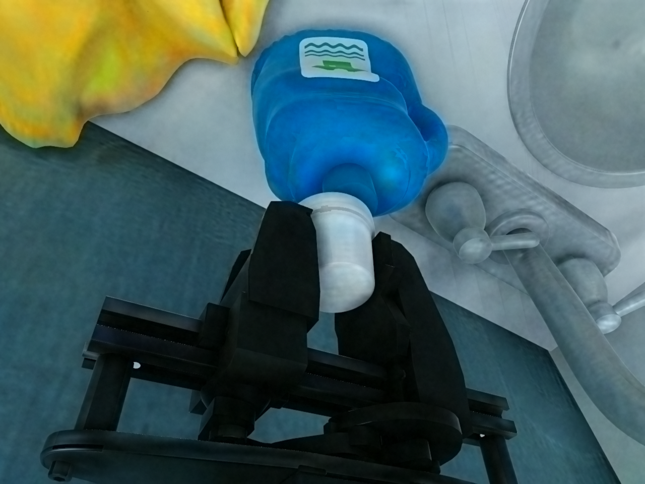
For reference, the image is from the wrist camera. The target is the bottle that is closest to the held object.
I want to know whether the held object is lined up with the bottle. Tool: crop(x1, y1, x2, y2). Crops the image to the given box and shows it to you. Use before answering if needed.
crop(260, 140, 440, 320)
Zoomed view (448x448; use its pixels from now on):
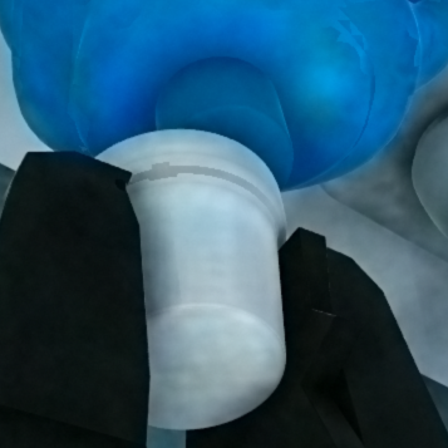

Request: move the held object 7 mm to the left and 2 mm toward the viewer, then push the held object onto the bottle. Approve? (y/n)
No. That move goes the wrong way. Tilt the held object's tail end 7 degrees toward the viewer, pivoting on its leading end. Move the held object 7 mm to the right and 2 mm toward the viewer. Then slide it straight on.
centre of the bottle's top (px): (228, 165)
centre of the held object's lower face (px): (171, 213)
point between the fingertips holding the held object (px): (162, 256)
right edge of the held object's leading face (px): (280, 196)
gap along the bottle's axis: 5 mm
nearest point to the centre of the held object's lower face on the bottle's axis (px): (232, 188)
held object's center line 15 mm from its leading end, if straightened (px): (181, 295)
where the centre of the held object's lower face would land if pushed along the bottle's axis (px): (169, 190)
